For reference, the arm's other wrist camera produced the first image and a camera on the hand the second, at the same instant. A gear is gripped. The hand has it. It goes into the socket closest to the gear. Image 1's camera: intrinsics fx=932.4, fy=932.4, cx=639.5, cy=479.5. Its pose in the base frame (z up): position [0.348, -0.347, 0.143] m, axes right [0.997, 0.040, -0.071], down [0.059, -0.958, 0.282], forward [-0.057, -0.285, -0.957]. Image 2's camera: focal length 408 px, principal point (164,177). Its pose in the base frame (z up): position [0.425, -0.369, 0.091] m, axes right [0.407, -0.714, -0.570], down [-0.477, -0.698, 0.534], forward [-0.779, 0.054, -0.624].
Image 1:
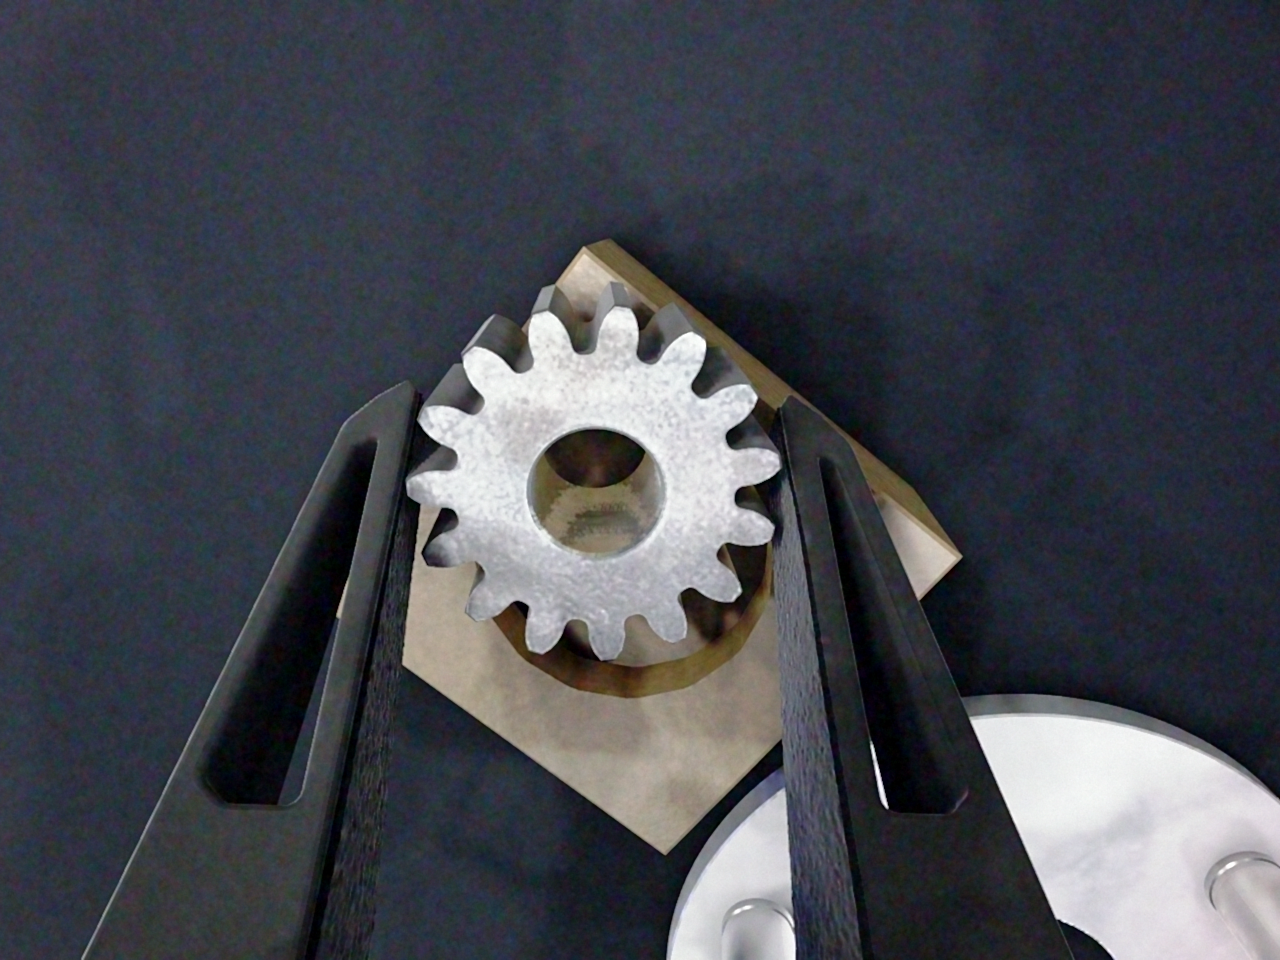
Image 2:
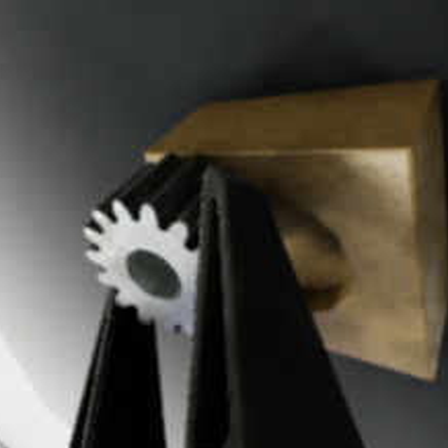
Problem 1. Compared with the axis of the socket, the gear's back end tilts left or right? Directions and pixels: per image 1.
Right
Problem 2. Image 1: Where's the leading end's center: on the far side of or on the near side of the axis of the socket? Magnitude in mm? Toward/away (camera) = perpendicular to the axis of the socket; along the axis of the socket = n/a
18 mm to the near side
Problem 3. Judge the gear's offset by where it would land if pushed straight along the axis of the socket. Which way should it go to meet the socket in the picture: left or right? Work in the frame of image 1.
Right
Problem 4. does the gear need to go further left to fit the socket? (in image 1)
no
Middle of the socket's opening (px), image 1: (622,564)
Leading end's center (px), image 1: (594,436)
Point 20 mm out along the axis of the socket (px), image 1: (608,622)
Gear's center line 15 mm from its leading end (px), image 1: (595,467)
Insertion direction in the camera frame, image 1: [0.07, -0.28, 0.96]
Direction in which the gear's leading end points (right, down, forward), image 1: [-0.05, -0.30, 0.95]
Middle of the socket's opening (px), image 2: (267,254)
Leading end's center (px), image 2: (199,218)
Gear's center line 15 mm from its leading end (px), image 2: (173,250)
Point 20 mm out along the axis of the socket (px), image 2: (233,306)
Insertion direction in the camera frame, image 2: [0.57, -0.53, 0.62]
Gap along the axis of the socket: 4 mm
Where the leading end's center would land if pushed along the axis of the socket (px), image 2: (207,209)
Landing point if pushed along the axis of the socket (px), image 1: (598,429)
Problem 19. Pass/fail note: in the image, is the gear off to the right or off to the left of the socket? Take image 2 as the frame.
Off to the left
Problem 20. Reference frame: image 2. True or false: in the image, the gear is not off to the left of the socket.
False
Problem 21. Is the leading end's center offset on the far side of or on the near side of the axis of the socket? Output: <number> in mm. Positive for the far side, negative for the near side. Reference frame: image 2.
0
